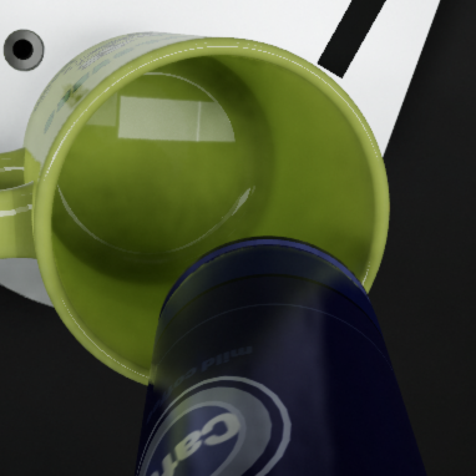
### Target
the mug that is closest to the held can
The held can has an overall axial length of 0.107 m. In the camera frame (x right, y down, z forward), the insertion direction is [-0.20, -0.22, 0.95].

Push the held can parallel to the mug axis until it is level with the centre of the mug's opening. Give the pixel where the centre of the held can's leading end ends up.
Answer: (253, 321)

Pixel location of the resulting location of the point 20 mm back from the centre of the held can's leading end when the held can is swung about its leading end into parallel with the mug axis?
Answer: (293, 367)

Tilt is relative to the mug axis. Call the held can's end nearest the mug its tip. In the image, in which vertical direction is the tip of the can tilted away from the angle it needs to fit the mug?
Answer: Up

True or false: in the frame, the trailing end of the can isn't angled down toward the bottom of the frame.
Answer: False

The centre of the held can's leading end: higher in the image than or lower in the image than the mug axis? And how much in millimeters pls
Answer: 24.2 mm lower

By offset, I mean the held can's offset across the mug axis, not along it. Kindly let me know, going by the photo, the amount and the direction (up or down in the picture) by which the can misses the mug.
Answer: Down, 24.2 mm

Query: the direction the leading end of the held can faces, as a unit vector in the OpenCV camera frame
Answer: [0.04, -0.37, 0.93]

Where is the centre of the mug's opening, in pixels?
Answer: (219, 224)

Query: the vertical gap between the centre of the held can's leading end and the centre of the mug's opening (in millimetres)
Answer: 10.7

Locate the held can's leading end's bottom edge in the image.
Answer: (263, 428)

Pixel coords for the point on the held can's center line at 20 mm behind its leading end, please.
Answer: (269, 380)

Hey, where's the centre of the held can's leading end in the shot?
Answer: (266, 335)
